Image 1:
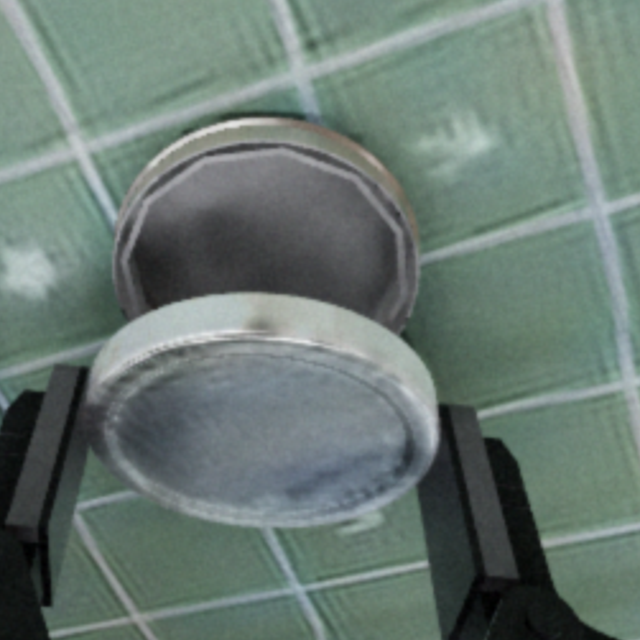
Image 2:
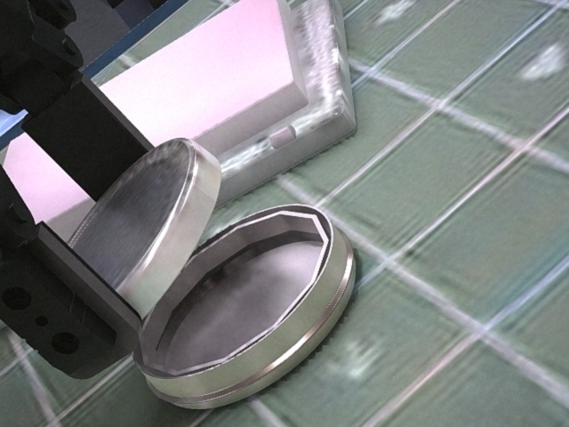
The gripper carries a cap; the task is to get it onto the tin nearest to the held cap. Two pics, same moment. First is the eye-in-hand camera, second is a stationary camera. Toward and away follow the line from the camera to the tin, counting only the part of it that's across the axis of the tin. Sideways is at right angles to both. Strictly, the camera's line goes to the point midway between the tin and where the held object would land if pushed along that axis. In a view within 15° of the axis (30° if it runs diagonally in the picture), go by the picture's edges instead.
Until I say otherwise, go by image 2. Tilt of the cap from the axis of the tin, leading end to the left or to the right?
right
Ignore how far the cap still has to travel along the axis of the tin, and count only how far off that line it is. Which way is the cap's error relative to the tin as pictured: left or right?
Left
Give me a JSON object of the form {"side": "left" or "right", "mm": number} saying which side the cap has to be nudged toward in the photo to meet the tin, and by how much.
{"side": "right", "mm": 14.2}
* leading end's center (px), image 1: (259,404)
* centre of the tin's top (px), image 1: (263,279)
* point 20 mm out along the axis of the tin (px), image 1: (261,338)
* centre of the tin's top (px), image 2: (230,287)
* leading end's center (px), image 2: (136,258)
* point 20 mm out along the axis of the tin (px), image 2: (187,233)
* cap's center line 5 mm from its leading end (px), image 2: (121,248)
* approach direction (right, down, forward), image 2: [0.53, 0.72, 0.45]
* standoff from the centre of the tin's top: 21.1 mm
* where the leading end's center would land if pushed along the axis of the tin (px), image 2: (182,314)
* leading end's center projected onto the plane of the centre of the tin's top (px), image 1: (261,338)
